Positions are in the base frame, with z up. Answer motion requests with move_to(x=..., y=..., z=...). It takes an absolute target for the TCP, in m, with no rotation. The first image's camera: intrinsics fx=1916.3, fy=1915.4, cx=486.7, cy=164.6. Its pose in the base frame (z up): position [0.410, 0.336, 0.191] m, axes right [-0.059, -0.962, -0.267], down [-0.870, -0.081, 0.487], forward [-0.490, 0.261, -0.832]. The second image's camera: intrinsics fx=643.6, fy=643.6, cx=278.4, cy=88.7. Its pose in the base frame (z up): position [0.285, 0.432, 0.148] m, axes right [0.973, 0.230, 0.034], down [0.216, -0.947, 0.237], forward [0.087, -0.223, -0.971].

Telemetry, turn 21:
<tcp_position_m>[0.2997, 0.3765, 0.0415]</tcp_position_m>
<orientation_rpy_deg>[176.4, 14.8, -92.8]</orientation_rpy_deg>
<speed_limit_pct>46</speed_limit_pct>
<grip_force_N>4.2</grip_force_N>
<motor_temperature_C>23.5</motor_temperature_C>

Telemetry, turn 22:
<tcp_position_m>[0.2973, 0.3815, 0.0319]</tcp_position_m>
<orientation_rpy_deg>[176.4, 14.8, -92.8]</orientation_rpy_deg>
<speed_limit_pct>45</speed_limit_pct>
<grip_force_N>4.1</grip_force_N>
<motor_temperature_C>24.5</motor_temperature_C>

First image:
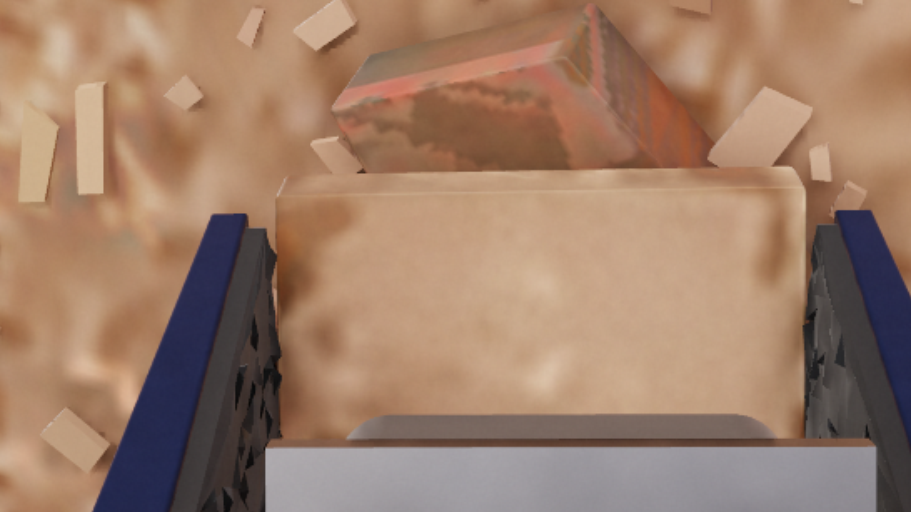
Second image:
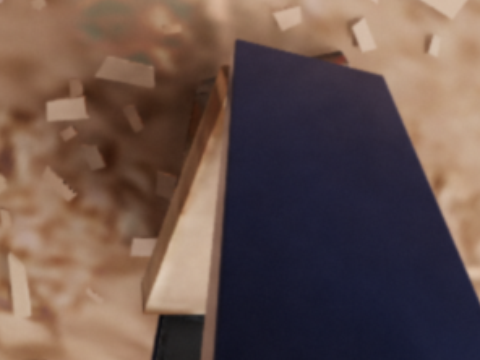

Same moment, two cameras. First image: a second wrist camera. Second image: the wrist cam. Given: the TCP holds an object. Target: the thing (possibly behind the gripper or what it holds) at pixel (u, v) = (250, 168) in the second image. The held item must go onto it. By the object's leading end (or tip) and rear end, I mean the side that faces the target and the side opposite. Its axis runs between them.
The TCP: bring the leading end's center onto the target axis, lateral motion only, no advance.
move_to(x=0.2978, y=0.3808, z=0.0319)
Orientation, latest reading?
[176.4, 14.8, -92.8]
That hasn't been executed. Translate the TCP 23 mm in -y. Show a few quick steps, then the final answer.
Now at [0.2973, 0.3815, 0.0319]
Move by [0.0000, -0.0230, 0.0000]
x: 0.2973 + 0.0000 = 0.2973
y: 0.3815 - 0.0230 = 0.3585
z: 0.0319 + 0.0000 = 0.0319
=> move_to(x=0.2973, y=0.3585, z=0.0319)
